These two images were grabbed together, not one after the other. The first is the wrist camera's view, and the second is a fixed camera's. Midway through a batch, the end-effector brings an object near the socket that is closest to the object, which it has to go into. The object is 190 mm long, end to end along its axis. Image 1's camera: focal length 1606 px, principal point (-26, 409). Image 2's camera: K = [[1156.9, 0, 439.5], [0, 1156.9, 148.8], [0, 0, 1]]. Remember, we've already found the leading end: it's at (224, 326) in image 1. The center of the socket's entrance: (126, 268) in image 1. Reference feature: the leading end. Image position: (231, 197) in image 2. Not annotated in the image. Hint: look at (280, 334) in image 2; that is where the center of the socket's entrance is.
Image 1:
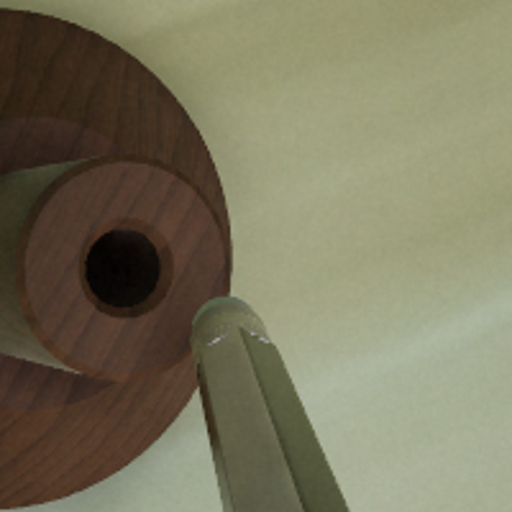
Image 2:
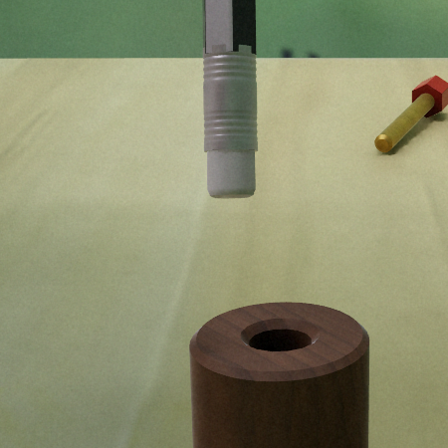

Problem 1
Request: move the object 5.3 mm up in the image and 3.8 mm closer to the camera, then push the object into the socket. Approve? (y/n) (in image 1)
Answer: No. Swing the object's back end 10.2° up in the image and 17.8° farther from the camera, pivoting on its leading end. Then make that move, and push it straight in.

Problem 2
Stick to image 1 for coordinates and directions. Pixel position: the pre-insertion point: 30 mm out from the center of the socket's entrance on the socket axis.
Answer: (227, 272)

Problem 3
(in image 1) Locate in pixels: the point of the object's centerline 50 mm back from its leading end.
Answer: (268, 463)

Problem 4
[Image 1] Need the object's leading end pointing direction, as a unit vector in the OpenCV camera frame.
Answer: [0.09, -0.25, 0.96]

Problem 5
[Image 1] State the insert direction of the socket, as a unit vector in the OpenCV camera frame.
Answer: [-0.23, -0.10, 0.97]

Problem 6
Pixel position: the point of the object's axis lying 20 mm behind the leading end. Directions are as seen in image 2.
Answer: (229, 55)

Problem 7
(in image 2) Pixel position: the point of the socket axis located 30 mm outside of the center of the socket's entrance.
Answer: (277, 135)

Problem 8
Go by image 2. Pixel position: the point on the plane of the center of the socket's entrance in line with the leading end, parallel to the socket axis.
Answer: (234, 338)

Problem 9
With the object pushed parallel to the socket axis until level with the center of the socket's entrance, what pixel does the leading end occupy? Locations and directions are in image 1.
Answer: (153, 317)

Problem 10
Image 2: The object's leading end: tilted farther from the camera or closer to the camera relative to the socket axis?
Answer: closer

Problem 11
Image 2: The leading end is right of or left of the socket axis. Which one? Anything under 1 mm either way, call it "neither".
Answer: left

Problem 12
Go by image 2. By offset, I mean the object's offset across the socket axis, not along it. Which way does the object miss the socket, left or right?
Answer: left
